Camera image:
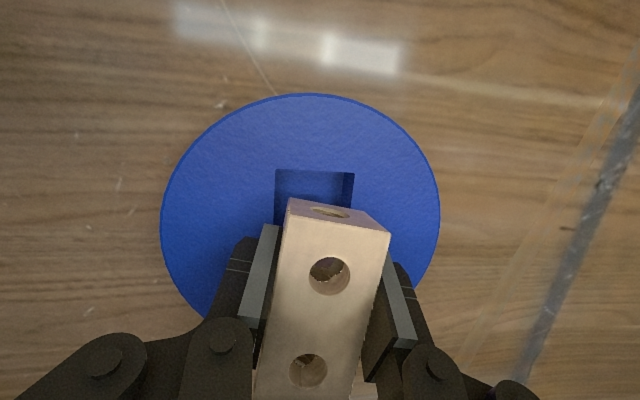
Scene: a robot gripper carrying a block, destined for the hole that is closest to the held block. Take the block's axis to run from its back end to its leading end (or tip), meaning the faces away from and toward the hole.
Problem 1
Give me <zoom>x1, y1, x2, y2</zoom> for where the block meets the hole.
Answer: <zoom>200, 100, 470, 370</zoom>
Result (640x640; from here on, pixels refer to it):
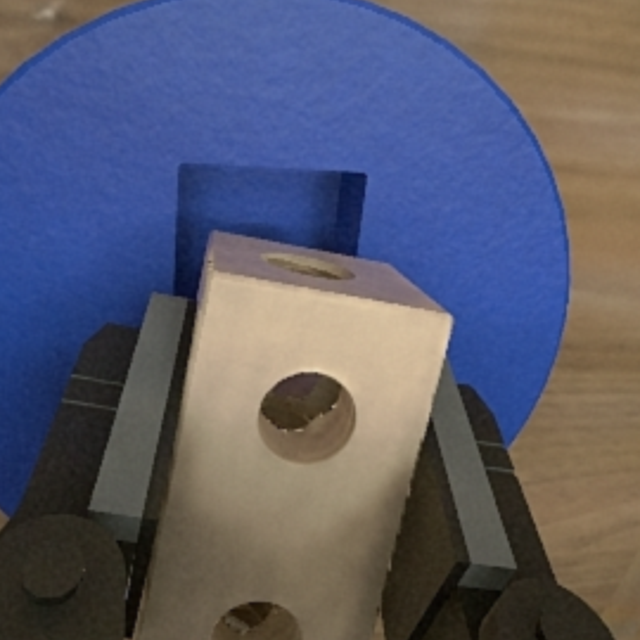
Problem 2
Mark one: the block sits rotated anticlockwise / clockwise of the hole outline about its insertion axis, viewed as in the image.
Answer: clockwise
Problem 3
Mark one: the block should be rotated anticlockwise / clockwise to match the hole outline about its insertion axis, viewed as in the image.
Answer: anticlockwise
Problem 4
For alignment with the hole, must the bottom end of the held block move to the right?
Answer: yes
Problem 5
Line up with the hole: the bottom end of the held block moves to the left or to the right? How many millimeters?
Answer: 2.8 mm right
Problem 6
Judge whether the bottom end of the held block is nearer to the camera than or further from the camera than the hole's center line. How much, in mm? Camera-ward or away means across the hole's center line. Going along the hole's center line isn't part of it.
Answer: 7.2 mm further
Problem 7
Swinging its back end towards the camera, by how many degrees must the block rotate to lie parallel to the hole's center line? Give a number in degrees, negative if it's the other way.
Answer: -10
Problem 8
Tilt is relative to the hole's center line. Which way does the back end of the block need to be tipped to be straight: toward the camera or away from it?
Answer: The back end needs to be tipped away from the camera.
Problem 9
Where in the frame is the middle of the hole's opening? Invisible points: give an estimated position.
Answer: (260, 336)
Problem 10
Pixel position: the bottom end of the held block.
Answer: (263, 424)
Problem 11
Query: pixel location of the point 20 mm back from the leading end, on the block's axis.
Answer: (273, 490)
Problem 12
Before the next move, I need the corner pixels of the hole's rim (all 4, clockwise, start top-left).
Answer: (178, 162), (367, 172), (327, 476), (166, 480)
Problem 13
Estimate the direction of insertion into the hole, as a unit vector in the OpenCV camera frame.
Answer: [-0.15, -0.34, 0.93]
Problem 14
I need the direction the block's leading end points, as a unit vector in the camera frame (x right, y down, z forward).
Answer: [-0.10, -0.17, 0.98]
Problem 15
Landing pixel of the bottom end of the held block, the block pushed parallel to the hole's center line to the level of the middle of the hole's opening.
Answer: (253, 372)
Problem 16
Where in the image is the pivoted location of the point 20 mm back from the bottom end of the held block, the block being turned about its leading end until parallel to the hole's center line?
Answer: (280, 511)
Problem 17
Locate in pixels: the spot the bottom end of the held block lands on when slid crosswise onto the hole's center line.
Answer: (272, 383)
